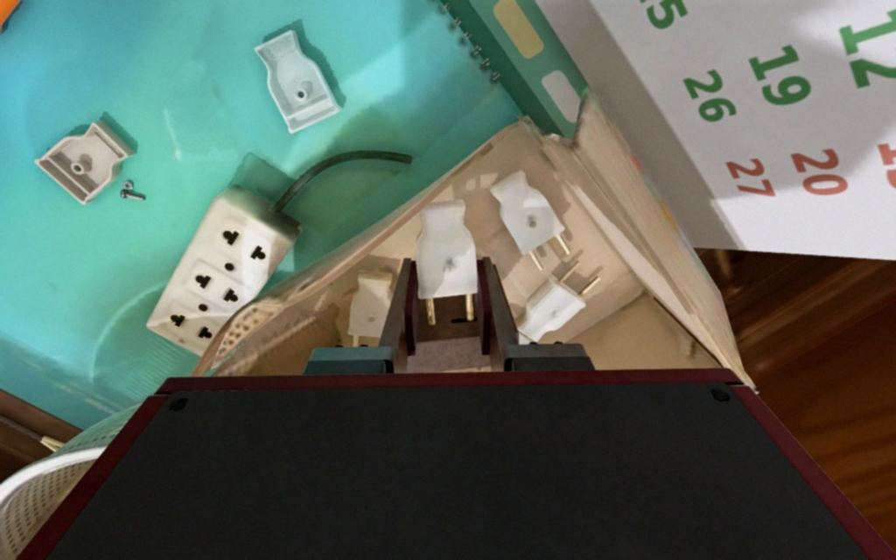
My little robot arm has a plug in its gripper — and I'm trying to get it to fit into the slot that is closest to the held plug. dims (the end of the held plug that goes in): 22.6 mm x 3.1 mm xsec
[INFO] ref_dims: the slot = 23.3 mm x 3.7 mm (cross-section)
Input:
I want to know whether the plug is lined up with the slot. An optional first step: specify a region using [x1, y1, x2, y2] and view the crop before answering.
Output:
[360, 140, 580, 360]
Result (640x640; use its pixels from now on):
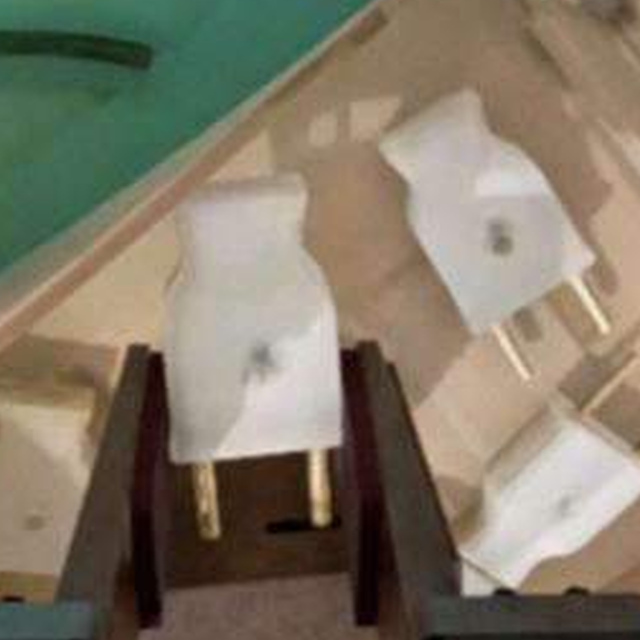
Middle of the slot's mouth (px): [330, 522]
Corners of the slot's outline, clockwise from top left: [263, 523], [394, 510], [398, 522], [264, 535]
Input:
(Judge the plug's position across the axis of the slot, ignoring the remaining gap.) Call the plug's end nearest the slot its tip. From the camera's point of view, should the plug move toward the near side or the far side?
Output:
Toward the far side.
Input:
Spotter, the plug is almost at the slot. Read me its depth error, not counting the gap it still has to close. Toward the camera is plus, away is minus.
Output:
+2.8 mm
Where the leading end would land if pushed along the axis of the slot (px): [266, 536]
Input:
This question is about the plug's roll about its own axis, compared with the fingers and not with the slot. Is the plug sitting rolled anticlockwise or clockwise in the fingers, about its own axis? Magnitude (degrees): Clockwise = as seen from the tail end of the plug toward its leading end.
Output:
3° anticlockwise
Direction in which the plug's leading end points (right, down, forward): [0.09, 0.89, 0.45]
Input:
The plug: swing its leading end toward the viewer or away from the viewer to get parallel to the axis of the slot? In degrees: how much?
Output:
1° away
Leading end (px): [266, 528]
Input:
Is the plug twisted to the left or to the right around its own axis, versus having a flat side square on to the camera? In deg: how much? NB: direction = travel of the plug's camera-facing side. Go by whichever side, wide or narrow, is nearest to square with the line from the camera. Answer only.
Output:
1° right
